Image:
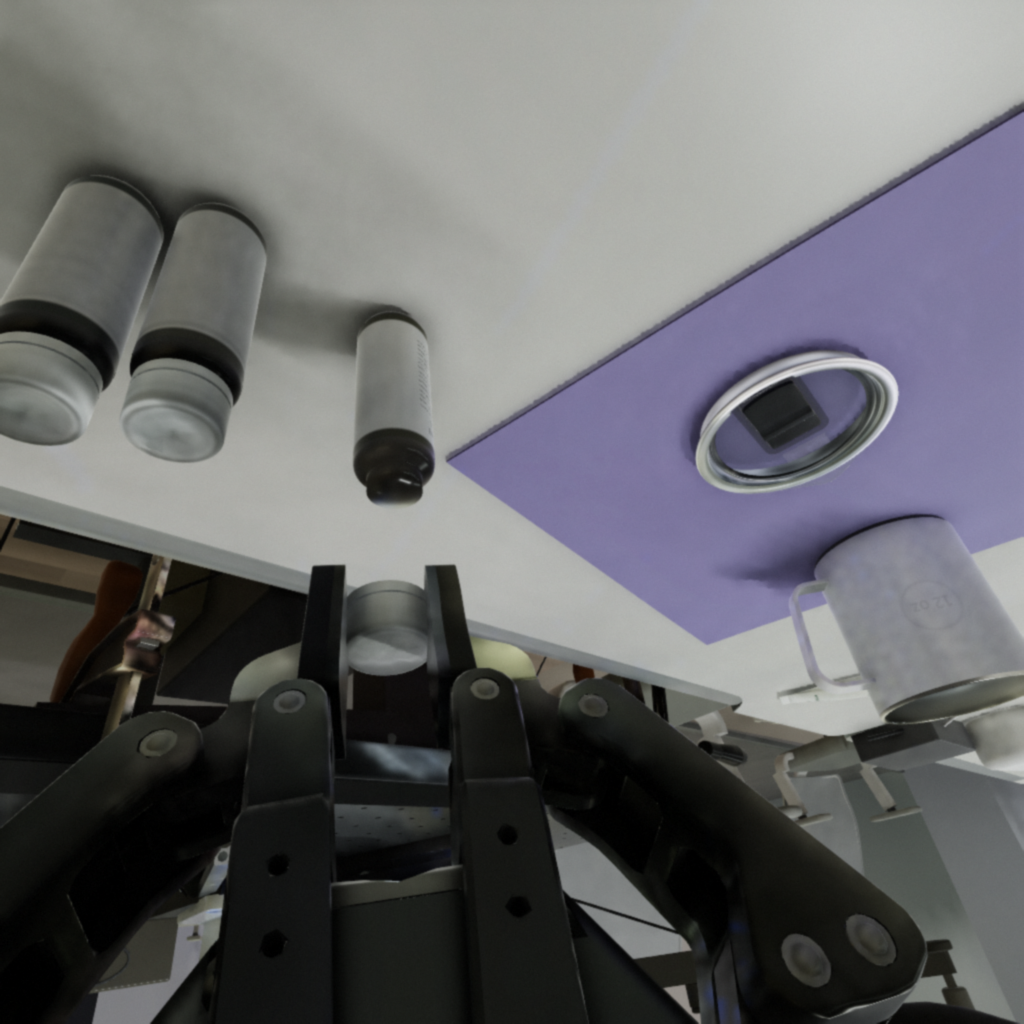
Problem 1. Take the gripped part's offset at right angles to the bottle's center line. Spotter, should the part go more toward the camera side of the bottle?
No
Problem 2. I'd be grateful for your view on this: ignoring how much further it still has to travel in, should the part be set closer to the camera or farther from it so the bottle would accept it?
farther
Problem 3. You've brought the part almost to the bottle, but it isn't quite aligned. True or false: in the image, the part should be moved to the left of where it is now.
False
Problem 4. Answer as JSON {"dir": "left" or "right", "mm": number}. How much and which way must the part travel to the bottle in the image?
{"dir": "right", "mm": 2.1}
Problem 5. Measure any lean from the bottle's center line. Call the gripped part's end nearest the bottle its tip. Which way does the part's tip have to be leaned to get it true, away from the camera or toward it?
Toward
